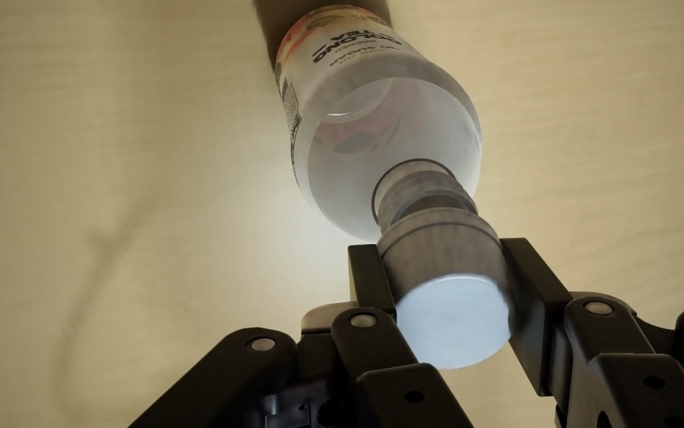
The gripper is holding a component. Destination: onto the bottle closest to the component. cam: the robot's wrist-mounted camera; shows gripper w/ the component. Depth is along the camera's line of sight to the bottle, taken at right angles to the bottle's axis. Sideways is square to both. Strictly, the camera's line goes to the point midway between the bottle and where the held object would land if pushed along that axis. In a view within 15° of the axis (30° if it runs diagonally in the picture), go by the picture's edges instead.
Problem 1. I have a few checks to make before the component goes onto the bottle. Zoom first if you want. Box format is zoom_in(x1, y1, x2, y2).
zoom_in(350, 170, 540, 360)
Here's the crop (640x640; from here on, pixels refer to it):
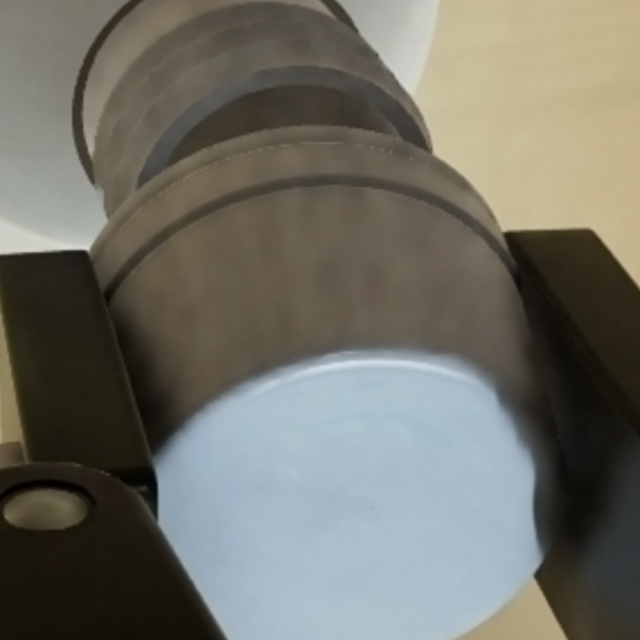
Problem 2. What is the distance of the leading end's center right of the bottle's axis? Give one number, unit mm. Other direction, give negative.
-3.2
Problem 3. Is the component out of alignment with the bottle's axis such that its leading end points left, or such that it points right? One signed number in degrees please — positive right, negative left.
8
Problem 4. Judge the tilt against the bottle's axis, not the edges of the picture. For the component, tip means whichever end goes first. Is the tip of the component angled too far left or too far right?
Too far right
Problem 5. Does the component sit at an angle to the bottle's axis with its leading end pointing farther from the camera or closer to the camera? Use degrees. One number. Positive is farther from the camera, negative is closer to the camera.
-6
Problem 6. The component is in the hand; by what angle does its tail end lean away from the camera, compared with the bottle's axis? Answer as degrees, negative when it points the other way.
6
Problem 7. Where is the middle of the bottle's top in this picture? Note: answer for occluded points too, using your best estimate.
[283, 209]
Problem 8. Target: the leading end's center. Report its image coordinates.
[289, 306]
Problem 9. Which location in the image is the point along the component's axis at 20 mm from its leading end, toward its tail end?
[340, 490]
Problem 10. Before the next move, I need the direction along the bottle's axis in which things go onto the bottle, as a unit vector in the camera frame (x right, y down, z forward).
[-0.13, -0.42, 0.90]
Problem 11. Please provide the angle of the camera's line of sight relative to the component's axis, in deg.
39°
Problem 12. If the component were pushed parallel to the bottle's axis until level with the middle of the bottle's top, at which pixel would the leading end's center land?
[244, 223]
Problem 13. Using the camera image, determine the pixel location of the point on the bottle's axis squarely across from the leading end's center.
[331, 292]
